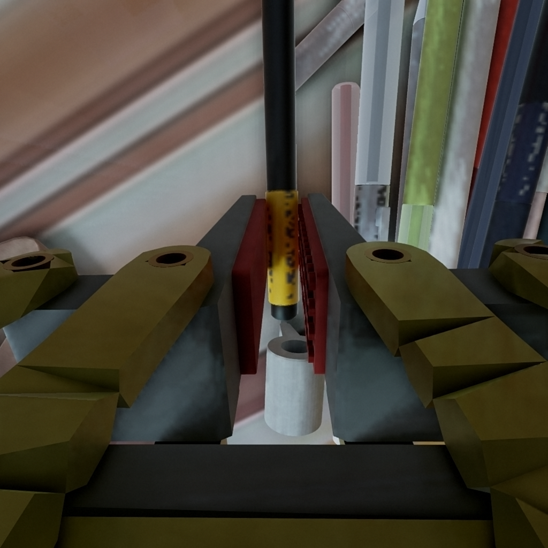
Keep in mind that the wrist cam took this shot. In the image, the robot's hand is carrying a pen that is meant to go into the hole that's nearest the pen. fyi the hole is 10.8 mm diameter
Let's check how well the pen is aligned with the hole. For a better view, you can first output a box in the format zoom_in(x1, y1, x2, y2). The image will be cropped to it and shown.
zoom_in(180, 180, 360, 360)
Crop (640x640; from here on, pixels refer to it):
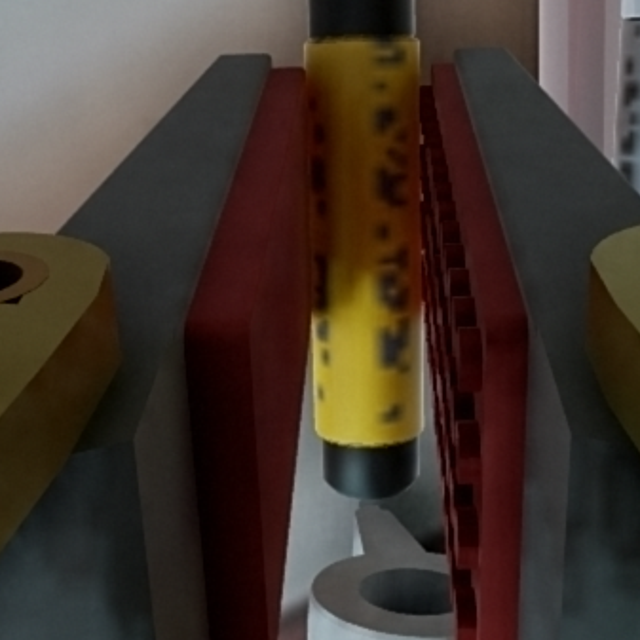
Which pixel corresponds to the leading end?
(370, 486)
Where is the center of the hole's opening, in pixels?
(415, 590)
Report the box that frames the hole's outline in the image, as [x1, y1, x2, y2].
[357, 568, 473, 615]
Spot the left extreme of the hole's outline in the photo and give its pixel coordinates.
(357, 587)
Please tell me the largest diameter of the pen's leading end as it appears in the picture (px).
97
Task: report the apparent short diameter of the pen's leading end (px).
32
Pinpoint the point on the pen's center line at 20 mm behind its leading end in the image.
(366, 274)
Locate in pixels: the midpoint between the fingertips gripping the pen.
(364, 191)
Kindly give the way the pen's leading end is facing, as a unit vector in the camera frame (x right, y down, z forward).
[0.03, 0.98, 0.21]
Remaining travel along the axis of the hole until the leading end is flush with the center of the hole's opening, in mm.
9.9 mm
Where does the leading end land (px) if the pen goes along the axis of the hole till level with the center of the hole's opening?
(366, 585)
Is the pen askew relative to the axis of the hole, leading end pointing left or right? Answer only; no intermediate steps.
Right
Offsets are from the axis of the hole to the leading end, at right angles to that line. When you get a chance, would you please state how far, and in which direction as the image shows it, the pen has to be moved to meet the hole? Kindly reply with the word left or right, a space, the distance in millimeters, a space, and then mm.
right 4.7 mm
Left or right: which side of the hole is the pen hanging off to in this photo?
left
